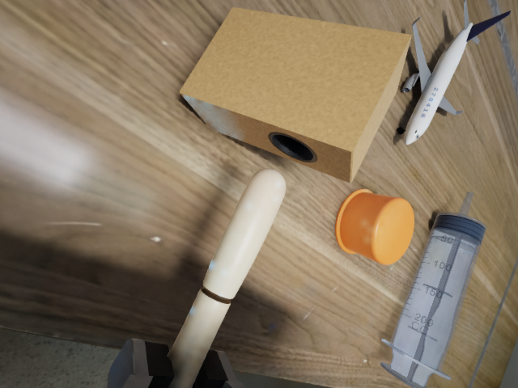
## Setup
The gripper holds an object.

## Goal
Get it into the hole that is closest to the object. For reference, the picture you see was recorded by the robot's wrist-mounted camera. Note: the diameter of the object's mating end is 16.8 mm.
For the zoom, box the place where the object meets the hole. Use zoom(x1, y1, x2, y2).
zoom(170, 90, 400, 320)
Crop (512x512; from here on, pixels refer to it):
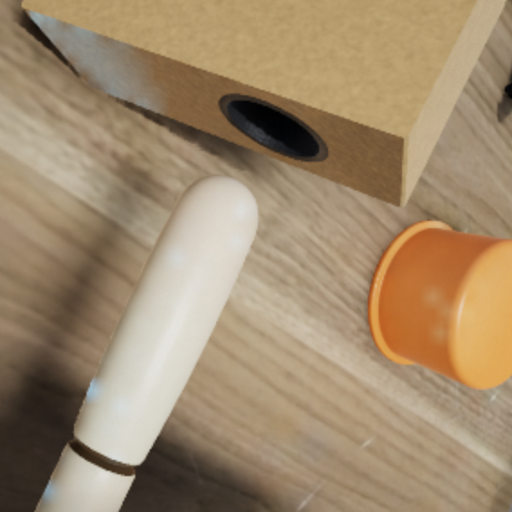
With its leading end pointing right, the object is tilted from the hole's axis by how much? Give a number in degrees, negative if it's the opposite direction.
-3
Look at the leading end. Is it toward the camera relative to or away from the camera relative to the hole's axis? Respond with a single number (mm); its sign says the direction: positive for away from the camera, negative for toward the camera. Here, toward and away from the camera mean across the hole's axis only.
-5.5
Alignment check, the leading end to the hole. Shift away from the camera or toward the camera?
Away
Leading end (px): x=234, y=180
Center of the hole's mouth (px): x=272, y=129
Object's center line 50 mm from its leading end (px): x=118, y=423
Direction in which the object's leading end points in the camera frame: [0.43, -0.89, 0.14]
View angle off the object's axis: 76 degrees
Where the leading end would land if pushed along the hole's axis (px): x=268, y=116
